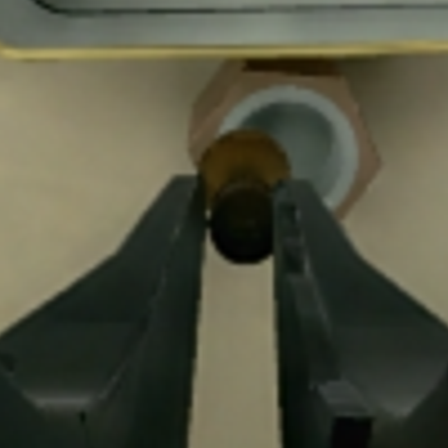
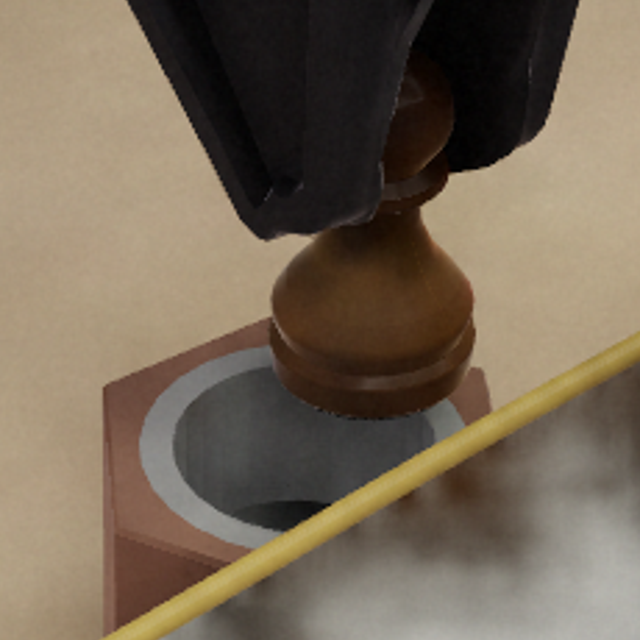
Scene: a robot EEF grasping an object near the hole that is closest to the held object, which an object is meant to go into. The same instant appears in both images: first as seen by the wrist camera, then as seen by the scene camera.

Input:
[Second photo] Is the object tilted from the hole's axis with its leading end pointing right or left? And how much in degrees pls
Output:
2° right
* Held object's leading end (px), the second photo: (370, 366)
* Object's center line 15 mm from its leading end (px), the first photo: (245, 203)
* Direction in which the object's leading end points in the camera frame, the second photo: [0.04, 0.77, 0.64]
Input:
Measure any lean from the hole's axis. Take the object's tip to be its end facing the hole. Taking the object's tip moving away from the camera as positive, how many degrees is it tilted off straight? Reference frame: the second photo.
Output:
-3°
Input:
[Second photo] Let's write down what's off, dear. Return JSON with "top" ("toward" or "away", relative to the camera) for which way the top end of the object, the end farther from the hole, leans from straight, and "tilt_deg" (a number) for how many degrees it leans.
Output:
{"top": "away", "tilt_deg": 3}
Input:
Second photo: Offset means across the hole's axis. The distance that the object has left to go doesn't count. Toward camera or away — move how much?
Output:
5.7 mm toward the camera.
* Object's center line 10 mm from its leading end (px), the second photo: (372, 260)
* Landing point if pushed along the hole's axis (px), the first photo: (243, 162)
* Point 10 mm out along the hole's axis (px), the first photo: (289, 175)
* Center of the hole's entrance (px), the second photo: (304, 446)
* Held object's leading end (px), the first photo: (244, 169)
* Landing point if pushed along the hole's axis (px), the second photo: (368, 403)
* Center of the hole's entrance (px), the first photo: (285, 158)
